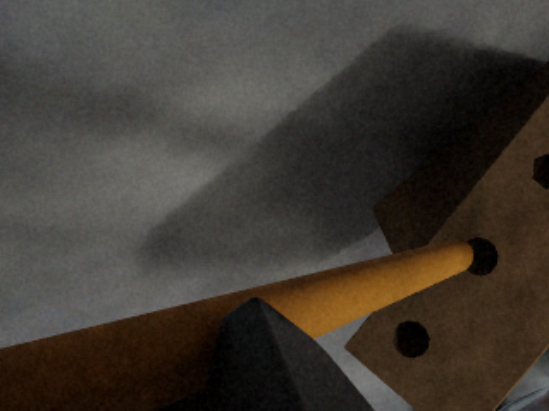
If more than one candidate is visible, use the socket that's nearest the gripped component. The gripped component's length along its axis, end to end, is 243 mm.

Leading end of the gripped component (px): [459, 254]
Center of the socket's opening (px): [479, 256]
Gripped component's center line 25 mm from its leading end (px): [432, 263]
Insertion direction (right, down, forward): [0.17, -0.07, 0.98]
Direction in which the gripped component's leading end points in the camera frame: [0.16, 0.11, 0.98]
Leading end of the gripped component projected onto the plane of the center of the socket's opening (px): [462, 251]
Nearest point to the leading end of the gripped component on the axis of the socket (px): [476, 260]

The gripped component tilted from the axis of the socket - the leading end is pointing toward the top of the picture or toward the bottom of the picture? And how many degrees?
10 degrees down

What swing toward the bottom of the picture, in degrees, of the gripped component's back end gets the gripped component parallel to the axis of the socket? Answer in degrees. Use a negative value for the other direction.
10

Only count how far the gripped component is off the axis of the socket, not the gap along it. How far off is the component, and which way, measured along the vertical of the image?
1 mm toward the top

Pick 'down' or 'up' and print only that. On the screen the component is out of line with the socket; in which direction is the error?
up

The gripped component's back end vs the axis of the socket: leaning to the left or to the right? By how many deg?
1 degree right

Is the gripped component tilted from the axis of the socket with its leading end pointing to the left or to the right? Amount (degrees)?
1 degree left
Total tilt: 10 degrees
